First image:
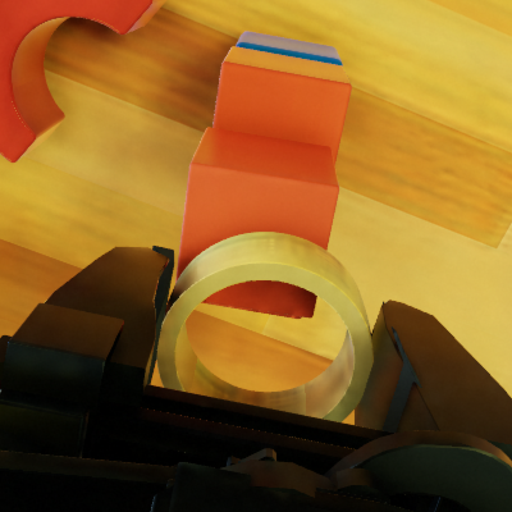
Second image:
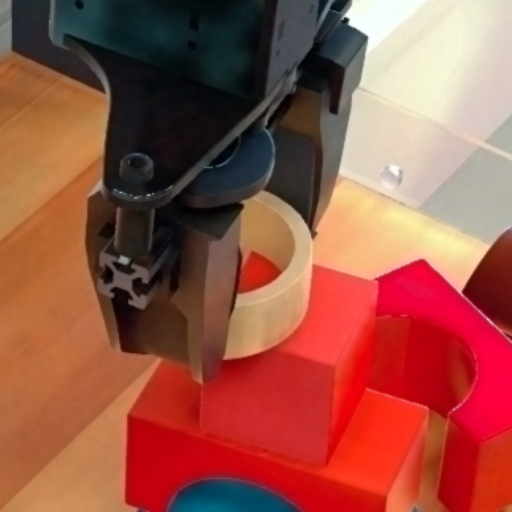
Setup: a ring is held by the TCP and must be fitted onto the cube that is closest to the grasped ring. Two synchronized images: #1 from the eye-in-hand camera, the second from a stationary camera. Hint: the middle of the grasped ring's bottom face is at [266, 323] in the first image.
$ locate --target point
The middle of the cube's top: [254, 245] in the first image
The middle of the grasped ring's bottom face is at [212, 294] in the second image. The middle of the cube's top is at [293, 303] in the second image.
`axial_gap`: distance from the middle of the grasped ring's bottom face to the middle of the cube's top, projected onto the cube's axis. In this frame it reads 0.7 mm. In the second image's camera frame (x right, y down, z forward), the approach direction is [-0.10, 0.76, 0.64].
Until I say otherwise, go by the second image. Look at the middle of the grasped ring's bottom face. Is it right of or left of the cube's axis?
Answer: left
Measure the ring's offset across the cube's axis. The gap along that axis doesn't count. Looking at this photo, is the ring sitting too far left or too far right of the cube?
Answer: It's sitting too far left.
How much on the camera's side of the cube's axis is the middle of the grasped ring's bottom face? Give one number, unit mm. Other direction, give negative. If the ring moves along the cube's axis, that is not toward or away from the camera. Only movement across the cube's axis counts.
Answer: -0.2
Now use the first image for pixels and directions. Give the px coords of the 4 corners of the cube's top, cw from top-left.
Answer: [189, 162], [341, 186], [313, 321], [172, 299]
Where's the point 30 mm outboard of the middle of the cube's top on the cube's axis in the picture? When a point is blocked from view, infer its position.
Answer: [247, 314]
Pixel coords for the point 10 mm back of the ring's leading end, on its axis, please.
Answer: [265, 348]
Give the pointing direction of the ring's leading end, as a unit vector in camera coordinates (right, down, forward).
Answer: [0.03, -0.39, 0.92]
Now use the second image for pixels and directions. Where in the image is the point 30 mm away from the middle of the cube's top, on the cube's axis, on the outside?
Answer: [302, 196]
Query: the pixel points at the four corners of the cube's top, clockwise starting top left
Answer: [253, 243], [380, 280], [335, 366], [203, 327]
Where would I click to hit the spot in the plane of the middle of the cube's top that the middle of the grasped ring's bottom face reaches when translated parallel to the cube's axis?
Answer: [212, 296]
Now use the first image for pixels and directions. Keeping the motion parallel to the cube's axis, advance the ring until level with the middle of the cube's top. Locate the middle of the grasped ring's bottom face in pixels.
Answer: [266, 321]
